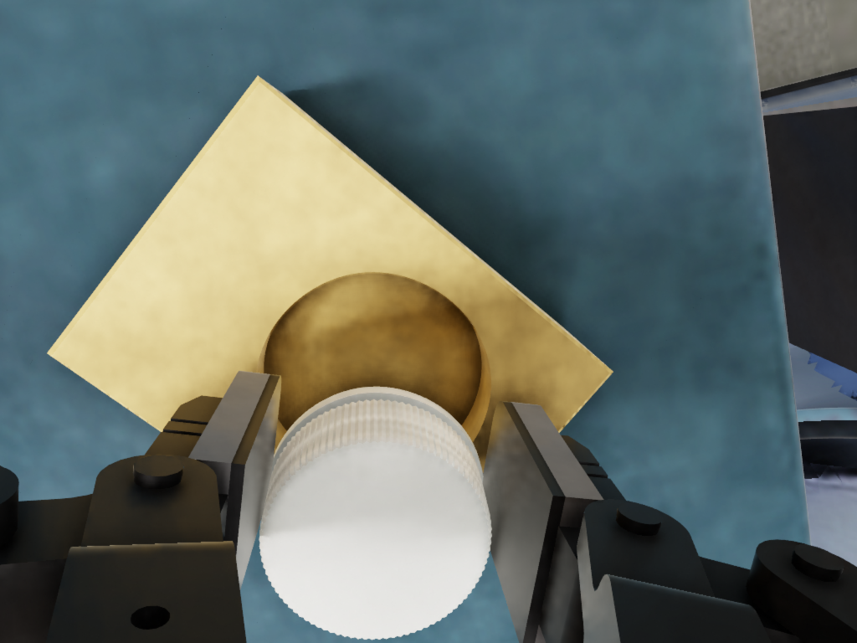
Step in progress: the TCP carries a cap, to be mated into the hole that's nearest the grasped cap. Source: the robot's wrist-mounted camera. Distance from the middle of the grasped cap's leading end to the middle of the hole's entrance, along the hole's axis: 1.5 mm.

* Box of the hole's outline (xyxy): [254, 272, 491, 497]

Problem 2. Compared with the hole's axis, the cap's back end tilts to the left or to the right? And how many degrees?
0°
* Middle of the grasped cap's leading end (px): [376, 485]

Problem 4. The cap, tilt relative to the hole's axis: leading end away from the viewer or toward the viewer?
Toward

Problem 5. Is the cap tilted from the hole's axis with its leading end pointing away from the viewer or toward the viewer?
Toward
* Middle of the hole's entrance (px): [374, 388]
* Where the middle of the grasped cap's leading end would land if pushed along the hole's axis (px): [376, 481]

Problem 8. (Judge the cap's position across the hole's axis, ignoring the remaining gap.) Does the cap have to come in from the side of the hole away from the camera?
Yes

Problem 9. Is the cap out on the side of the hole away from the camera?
Yes
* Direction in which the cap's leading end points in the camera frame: [-0.08, -0.28, 0.96]
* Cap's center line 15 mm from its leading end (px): [376, 532]
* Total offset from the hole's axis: 17.5 mm
